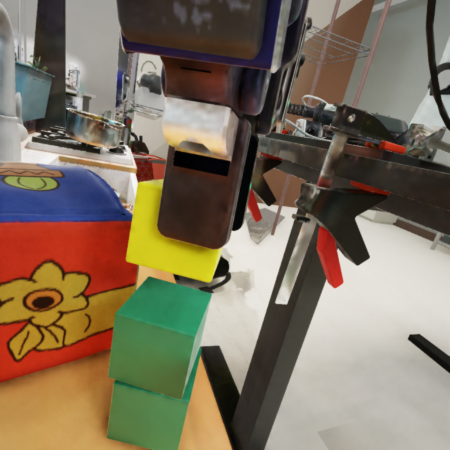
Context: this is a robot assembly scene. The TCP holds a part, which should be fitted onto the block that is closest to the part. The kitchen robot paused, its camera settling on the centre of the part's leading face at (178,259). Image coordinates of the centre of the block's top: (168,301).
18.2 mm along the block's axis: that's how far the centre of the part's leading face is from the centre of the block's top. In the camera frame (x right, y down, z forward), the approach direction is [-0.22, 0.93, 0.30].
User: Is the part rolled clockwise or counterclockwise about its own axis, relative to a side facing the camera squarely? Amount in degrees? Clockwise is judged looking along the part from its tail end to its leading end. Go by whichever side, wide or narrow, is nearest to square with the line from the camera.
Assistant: 11° clockwise
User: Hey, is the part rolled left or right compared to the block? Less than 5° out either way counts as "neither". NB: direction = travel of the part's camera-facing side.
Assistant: neither
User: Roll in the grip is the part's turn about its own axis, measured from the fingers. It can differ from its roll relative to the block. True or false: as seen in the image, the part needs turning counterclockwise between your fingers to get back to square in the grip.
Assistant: False
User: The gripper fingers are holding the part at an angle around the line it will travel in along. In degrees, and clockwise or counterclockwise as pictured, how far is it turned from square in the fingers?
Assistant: 6 degrees, counterclockwise
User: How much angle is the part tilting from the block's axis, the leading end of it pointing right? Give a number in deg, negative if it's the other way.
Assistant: -1
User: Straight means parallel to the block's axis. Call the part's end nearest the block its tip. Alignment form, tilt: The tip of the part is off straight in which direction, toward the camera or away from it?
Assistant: The tip is off straight by 5° toward the camera.
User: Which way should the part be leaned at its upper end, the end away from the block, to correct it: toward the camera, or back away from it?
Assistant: Toward the camera
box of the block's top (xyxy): [113, 274, 212, 336]
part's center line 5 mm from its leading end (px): (181,246)
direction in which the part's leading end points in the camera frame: [-0.23, 0.95, 0.21]
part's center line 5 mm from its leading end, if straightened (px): (180,247)
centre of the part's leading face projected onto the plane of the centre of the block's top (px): (170,300)
